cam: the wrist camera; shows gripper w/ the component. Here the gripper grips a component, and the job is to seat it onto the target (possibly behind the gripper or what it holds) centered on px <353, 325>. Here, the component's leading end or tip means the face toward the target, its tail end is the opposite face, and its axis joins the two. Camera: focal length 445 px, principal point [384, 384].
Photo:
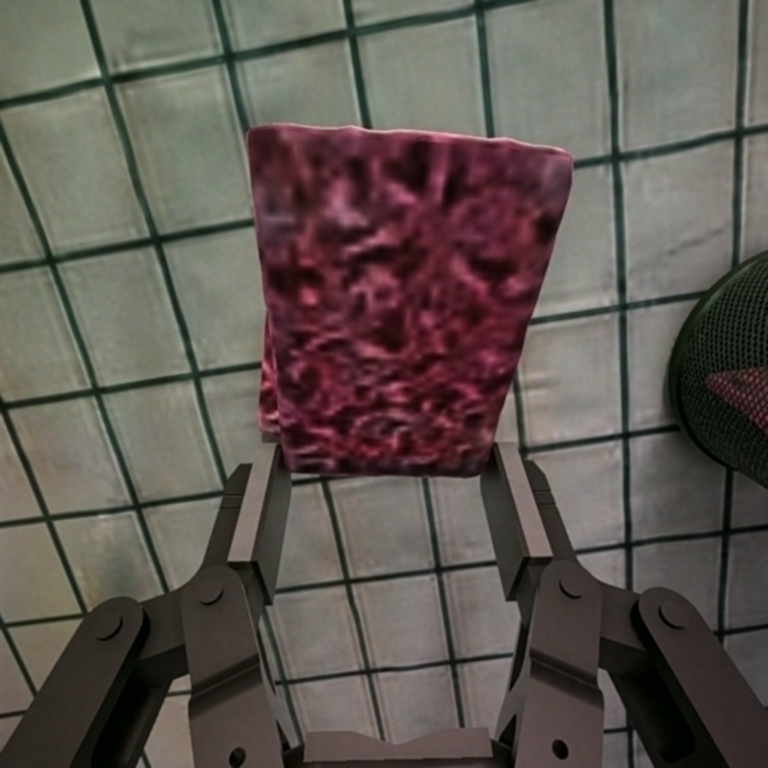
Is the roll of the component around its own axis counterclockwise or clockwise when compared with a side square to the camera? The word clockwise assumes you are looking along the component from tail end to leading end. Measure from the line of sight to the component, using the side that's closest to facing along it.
clockwise

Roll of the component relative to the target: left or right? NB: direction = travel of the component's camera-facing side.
left

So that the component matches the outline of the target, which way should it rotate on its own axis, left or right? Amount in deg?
right, 5°

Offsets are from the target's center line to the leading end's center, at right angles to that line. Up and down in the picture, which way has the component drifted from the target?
Up

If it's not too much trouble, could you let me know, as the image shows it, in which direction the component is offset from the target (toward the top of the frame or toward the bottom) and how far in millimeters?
Toward the top of the frame, 2 mm

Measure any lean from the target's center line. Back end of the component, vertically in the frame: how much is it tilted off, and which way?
25°, down

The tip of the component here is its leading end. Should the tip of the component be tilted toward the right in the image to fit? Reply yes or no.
yes

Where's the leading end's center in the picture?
[397, 342]

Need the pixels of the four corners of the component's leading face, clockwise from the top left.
[247, 117], [581, 139], [479, 468], [287, 463]

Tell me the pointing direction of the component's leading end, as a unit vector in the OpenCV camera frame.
[-0.02, -0.64, 0.77]

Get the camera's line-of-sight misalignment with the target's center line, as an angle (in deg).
9°

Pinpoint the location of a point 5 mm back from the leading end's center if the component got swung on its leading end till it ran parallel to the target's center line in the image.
[397, 346]

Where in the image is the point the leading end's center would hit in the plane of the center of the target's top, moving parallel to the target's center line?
[395, 320]
